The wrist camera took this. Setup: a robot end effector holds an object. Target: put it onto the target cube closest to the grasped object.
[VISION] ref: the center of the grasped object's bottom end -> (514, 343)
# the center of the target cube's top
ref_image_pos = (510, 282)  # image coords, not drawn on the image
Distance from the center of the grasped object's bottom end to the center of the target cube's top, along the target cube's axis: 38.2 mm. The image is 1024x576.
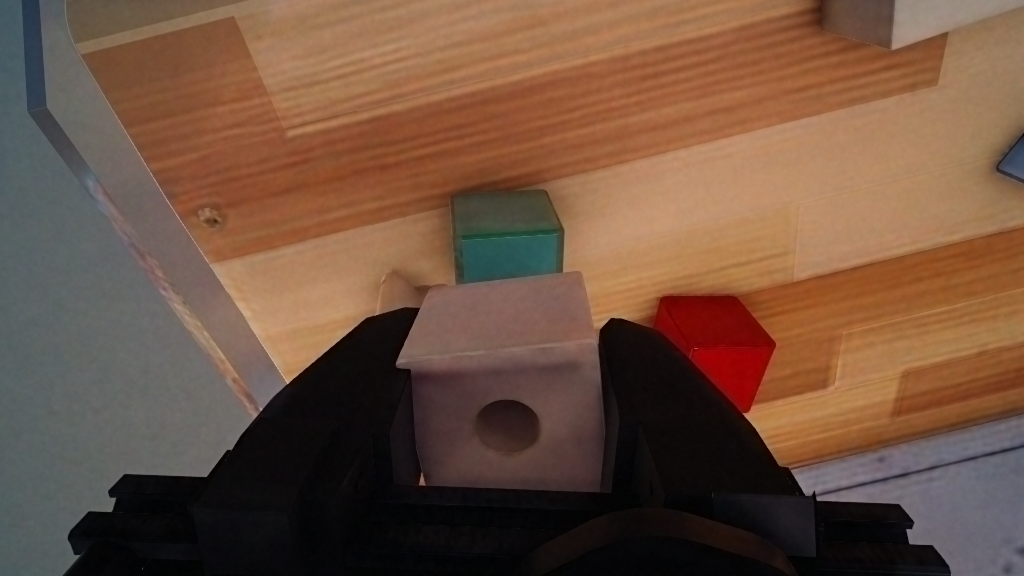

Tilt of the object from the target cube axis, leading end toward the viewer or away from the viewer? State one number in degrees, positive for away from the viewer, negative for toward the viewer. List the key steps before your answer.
If it were straight, the object would be seen about 39° from end-on
It's seen about 29° from end-on
Its back end leans 39 - 29 = 10° toward the viewer, so its leading end points away from the viewer
Answer: 10

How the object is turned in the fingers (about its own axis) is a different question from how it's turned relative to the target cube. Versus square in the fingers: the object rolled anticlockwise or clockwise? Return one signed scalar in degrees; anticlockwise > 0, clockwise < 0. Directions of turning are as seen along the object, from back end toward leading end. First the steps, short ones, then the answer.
Across its leading end, its midline runs from (440, 351) to (588, 335)
Square in the fingers, that would run from (439, 341) to (588, 346)
So it's rolled about 9° anticlockwise
Answer: 9

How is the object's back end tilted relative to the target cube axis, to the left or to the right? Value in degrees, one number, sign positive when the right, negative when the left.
-7

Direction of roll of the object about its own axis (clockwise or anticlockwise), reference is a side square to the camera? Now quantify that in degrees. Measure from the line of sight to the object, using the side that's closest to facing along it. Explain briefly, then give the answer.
Across its leading end, its midline runs from (440, 351) to (588, 335)
Square to the camera, that would run from (439, 338) to (588, 348)
So it's rolled about 11° anticlockwise
Answer: 11° anticlockwise

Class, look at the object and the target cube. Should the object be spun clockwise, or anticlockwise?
clockwise

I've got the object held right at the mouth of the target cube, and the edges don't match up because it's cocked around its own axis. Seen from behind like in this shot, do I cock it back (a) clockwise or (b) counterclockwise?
a

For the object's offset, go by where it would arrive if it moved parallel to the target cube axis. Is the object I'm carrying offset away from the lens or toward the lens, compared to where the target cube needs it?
It's offset toward the lens.

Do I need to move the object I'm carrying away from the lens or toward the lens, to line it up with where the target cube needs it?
I need to move it away from the lens.

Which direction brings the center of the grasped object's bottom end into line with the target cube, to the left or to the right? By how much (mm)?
2.1 mm right

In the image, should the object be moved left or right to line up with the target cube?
Right
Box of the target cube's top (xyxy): [452, 230, 565, 330]
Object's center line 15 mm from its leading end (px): (511, 384)
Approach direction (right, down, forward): [-0.12, -0.53, 0.84]
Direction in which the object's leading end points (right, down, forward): [0.04, -0.40, 0.92]
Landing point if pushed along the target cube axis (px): (496, 252)
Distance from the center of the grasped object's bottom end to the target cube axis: 10.2 mm
